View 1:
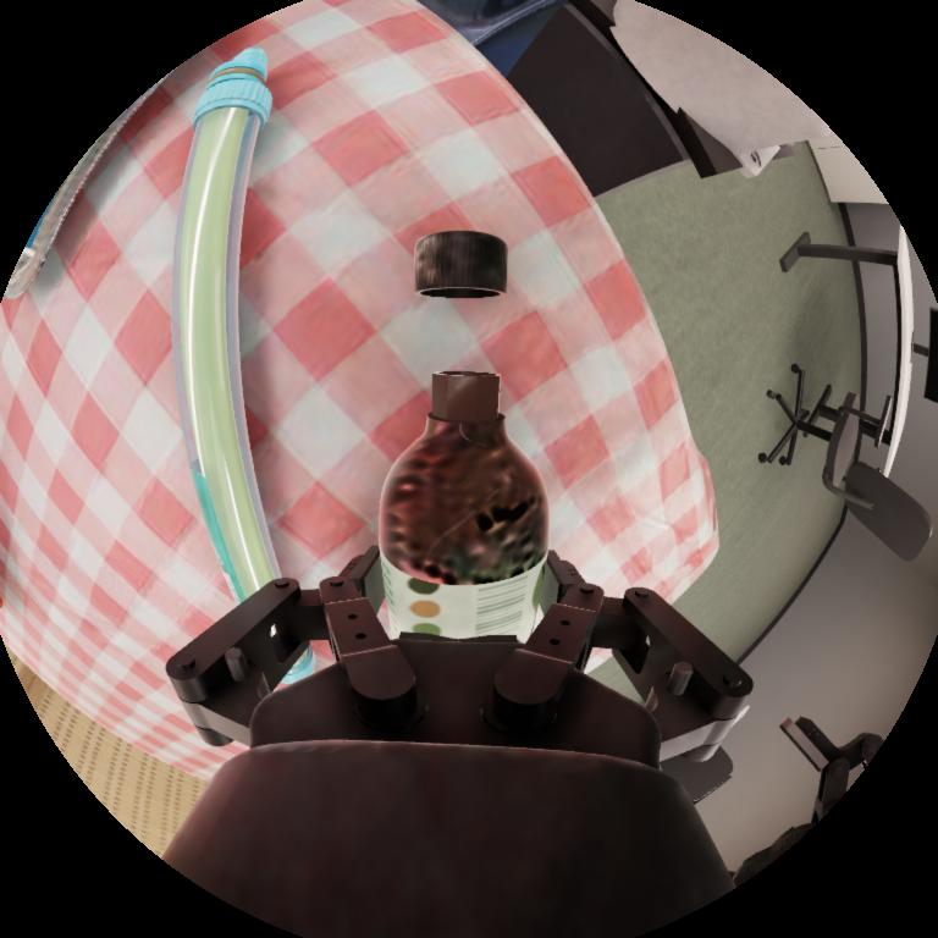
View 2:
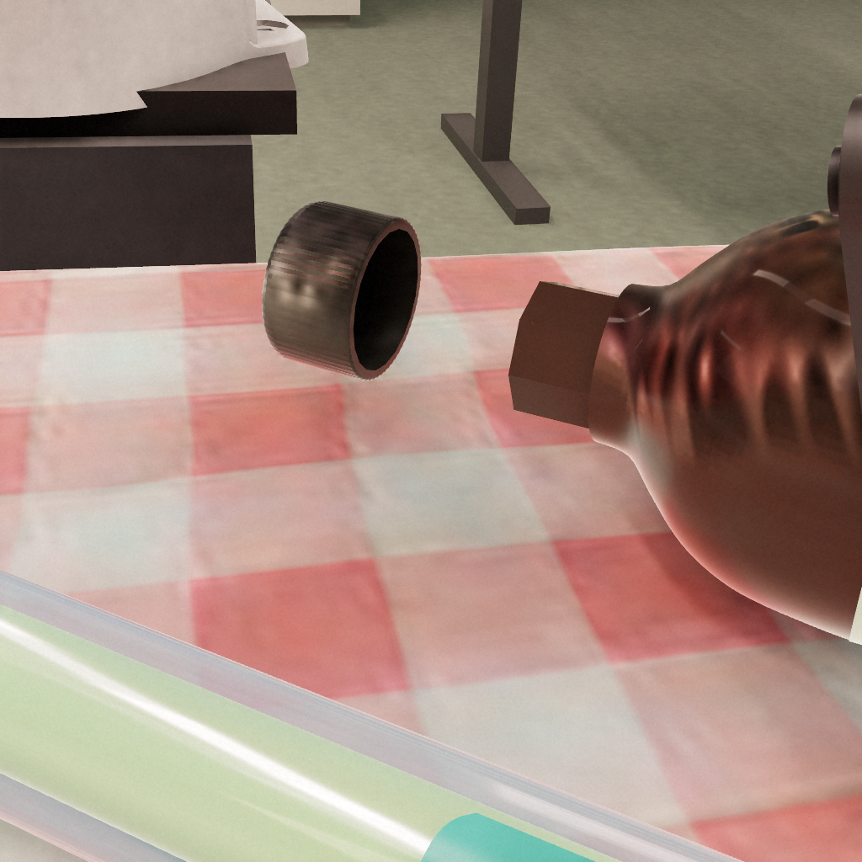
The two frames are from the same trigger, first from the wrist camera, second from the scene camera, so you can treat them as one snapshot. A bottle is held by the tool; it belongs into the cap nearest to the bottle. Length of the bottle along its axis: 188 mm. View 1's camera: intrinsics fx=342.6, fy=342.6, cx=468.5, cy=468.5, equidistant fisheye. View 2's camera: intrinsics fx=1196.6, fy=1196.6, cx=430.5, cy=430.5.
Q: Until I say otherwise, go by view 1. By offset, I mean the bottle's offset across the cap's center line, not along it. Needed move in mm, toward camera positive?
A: 4 mm
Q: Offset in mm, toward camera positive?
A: -4 mm
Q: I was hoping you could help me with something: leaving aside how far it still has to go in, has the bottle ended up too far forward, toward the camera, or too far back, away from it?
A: back
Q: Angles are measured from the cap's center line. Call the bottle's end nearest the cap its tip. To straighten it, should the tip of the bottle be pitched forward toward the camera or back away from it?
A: The tip should be pitched forward toward the camera.
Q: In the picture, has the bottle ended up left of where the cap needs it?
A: No
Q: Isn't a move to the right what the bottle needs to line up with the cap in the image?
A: No
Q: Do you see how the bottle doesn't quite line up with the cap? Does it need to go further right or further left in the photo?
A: It needs to go further left.
